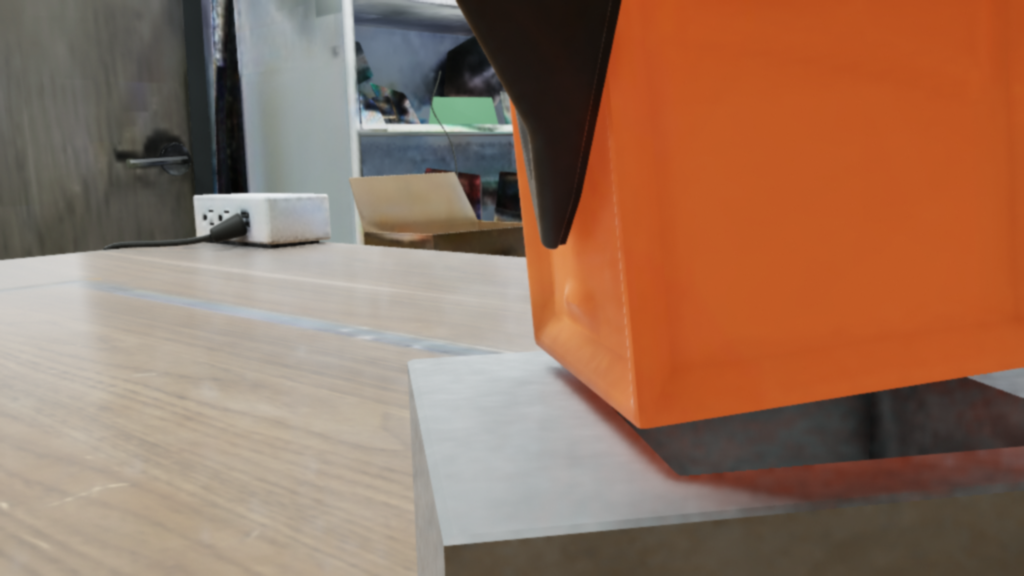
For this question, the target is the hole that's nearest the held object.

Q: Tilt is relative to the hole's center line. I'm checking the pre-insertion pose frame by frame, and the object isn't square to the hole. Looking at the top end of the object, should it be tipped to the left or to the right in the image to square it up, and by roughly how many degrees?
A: To the right, about 4°
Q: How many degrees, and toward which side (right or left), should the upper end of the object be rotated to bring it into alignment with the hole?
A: 4° to the right
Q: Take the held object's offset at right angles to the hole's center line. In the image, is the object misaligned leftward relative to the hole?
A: Yes
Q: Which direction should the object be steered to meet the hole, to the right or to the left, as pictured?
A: It should be steered to the right.
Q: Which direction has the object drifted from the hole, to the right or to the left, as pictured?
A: It has drifted to the left.
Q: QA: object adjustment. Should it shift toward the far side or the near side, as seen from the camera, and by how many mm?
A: Far side, 2.2 mm
